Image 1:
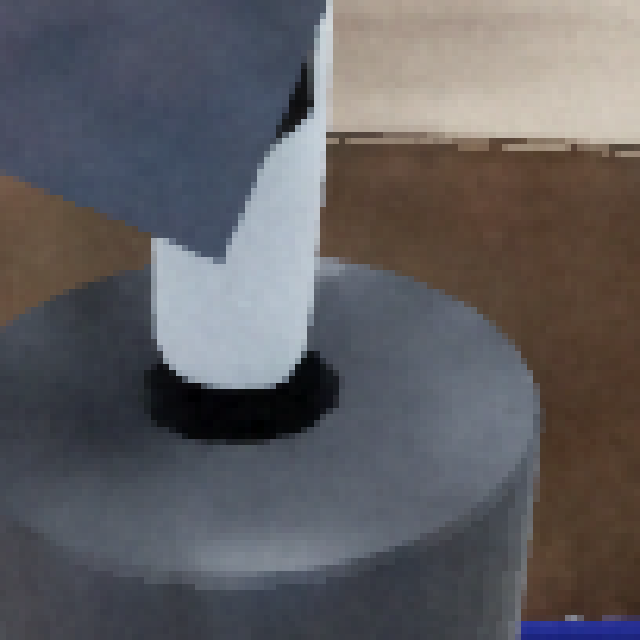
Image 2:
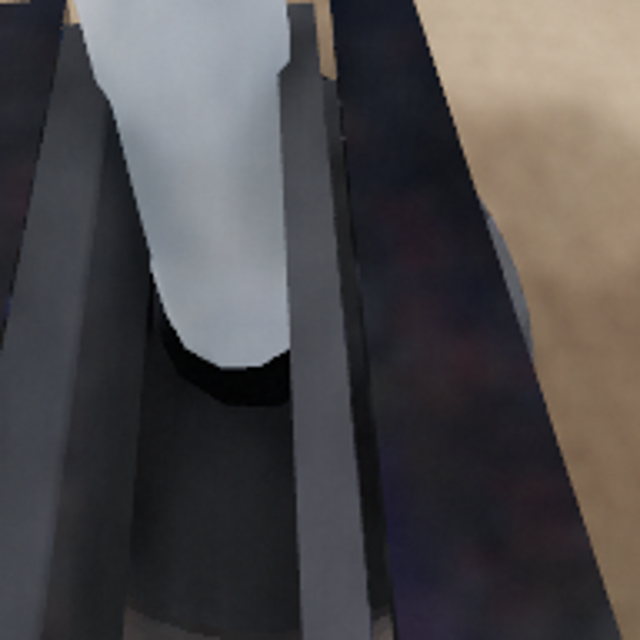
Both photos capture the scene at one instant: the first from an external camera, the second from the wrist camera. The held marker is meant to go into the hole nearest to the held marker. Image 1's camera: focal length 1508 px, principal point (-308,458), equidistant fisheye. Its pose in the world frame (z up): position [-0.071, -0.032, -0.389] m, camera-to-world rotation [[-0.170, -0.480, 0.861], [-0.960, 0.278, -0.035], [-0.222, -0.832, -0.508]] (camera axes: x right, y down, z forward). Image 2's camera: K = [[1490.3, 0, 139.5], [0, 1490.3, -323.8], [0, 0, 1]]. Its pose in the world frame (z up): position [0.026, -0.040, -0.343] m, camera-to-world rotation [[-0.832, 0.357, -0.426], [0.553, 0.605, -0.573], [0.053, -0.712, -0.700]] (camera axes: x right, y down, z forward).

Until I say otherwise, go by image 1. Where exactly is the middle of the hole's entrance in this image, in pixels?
(239,387)
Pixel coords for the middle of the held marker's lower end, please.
(229,365)
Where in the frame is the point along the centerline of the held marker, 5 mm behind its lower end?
(234,281)
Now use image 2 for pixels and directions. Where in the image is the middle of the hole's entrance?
(248,307)
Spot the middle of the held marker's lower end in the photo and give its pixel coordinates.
(241,309)
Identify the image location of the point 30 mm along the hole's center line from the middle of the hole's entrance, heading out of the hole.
(315,39)
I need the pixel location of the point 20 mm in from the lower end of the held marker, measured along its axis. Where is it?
(205,117)
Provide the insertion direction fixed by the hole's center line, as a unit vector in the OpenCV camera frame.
[-0.05, 0.71, 0.70]
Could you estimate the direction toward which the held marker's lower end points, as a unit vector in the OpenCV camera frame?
[0.14, 0.76, 0.63]
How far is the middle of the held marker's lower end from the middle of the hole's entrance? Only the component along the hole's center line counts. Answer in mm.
1.1 mm
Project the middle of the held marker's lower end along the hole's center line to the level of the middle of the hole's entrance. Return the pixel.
(239,316)
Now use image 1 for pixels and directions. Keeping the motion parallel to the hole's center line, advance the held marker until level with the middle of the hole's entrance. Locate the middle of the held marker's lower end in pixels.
(230,382)
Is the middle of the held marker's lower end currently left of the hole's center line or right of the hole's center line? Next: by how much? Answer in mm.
Left, 0.5 mm
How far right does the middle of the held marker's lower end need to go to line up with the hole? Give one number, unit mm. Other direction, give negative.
+0.5
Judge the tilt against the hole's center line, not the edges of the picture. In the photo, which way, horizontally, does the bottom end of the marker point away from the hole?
Left
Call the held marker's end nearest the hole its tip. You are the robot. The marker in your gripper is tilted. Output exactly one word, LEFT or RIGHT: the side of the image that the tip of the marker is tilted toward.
LEFT
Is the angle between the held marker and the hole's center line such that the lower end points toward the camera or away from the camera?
Toward
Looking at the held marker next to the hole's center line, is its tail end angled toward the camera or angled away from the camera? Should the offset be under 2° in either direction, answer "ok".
Away
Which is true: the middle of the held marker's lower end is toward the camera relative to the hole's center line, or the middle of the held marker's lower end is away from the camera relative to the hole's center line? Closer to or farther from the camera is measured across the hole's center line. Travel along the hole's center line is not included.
Away
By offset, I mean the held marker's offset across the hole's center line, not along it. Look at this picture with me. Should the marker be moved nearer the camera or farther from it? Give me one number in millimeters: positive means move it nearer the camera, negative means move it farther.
+0.6 mm
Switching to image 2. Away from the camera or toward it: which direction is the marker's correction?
Away from the camera.
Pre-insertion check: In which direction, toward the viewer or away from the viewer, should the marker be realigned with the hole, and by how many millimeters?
Away from the viewer, 0.7 mm
